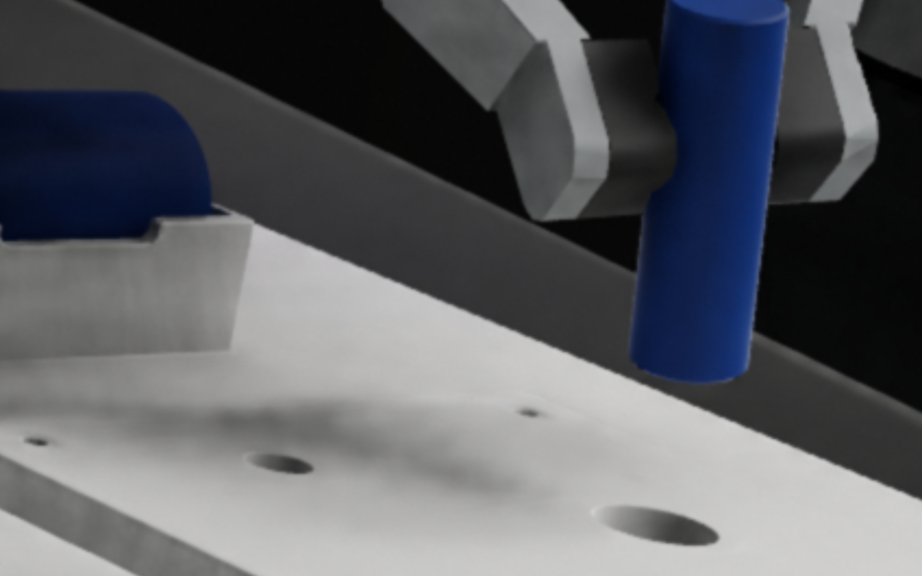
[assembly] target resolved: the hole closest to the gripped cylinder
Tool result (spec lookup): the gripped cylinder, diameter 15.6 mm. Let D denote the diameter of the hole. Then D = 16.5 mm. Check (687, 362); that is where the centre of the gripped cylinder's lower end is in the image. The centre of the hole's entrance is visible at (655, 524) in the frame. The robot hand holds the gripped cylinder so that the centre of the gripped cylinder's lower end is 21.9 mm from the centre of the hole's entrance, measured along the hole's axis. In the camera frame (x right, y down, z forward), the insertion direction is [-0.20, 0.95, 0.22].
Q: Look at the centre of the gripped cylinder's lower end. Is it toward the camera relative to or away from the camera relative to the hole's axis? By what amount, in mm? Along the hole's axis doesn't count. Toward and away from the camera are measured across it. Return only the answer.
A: Away, 0.4 mm

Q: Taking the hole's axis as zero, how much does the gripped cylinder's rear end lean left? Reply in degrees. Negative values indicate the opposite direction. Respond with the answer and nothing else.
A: 5

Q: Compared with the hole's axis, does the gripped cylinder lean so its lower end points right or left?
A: Right

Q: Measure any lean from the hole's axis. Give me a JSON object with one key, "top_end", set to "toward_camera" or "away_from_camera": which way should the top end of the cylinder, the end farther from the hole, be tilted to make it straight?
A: {"top_end": "away_from_camera"}

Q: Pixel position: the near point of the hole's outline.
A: (652, 540)

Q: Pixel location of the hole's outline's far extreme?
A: (658, 508)

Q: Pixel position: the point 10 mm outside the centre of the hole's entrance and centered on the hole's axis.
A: (671, 451)

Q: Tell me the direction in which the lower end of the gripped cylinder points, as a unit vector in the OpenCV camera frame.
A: [-0.10, 0.93, 0.36]

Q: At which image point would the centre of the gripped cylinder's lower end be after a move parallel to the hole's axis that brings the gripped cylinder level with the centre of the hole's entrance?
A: (653, 523)
